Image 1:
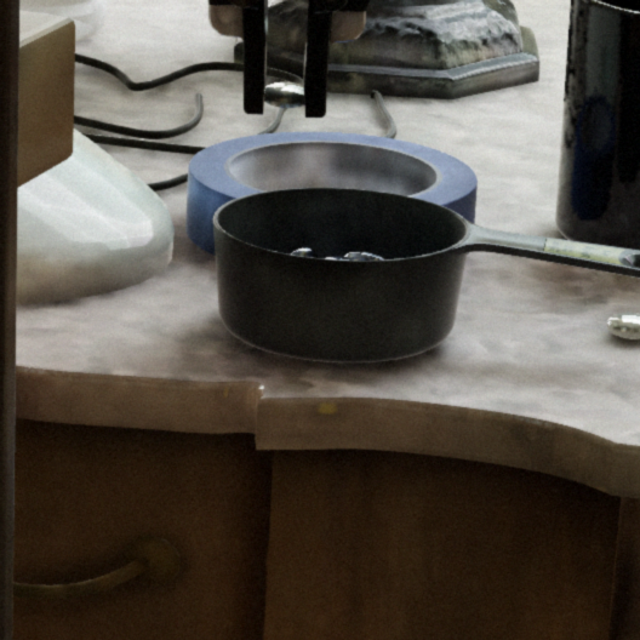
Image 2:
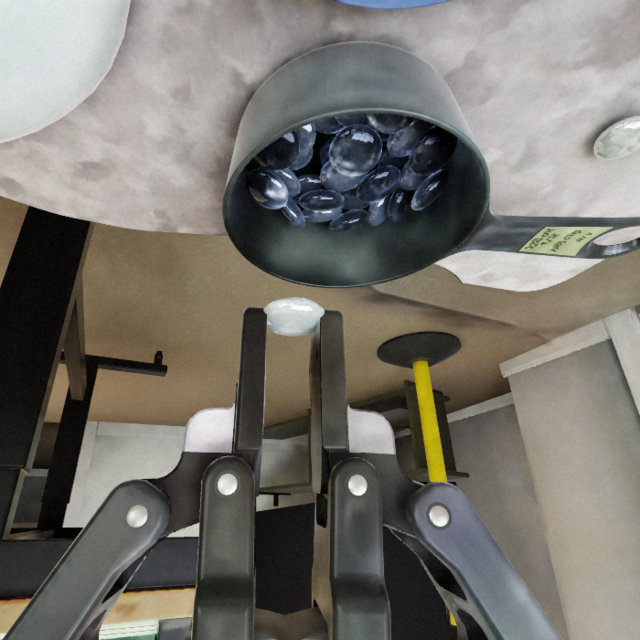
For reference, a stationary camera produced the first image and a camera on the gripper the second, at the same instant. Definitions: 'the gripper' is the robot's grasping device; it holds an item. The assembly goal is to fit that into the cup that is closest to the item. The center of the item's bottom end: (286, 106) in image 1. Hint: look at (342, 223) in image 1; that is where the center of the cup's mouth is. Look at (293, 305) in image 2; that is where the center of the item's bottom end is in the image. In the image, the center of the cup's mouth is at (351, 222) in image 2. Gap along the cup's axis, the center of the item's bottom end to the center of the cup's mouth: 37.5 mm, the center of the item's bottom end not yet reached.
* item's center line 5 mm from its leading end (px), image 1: (286, 92)
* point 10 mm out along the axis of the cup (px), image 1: (344, 195)
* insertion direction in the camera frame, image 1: [-0.08, 0.95, 0.32]
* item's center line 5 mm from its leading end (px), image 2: (293, 321)
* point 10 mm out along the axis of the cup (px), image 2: (353, 246)
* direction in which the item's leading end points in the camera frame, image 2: [0.00, -0.90, 0.43]
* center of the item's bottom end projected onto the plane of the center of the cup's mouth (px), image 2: (291, 201)
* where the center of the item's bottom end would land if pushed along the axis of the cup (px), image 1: (280, 212)
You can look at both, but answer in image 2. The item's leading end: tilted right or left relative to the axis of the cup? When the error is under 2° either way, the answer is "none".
none
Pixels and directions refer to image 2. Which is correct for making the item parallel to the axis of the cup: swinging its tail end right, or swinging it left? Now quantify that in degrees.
right, 0.7°
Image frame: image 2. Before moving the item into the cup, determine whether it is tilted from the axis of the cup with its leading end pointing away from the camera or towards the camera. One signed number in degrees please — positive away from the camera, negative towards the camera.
0.0
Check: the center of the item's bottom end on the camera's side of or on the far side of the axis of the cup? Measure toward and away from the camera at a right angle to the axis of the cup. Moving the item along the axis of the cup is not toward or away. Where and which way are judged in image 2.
camera's side
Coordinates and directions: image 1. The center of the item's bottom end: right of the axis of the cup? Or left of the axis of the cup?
left
